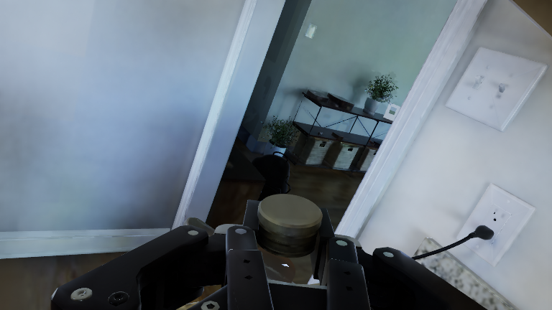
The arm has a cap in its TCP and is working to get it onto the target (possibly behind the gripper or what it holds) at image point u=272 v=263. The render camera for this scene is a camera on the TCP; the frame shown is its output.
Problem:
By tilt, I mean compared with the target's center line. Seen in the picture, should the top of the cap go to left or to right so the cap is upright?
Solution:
right
